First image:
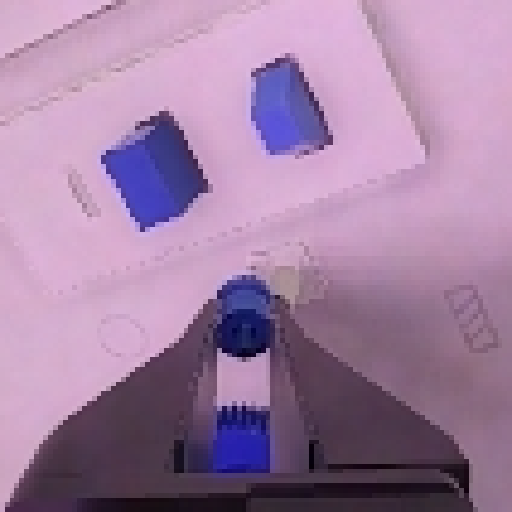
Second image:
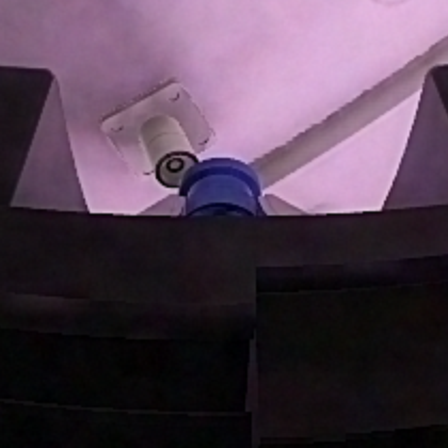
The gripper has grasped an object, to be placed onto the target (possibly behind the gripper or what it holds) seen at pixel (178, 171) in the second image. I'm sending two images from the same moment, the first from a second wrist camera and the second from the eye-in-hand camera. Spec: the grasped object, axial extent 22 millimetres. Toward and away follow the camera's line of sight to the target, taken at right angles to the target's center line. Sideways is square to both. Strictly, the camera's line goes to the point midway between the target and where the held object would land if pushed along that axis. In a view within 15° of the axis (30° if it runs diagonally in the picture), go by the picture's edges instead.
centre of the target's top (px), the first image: (273, 308)
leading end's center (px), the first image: (244, 300)
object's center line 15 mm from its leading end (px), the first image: (244, 335)
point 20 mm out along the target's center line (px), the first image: (253, 356)
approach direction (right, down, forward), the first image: [0.20, -0.32, 0.93]
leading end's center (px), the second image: (219, 188)
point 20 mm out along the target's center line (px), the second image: (207, 229)
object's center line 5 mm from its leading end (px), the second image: (219, 203)
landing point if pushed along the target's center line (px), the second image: (215, 180)
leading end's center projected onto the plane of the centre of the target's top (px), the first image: (247, 294)
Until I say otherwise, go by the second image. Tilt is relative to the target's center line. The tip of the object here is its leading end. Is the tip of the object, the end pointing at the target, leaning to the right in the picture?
Yes
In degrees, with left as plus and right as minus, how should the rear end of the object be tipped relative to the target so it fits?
-14.7°
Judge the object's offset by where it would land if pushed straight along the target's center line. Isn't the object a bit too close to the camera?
No
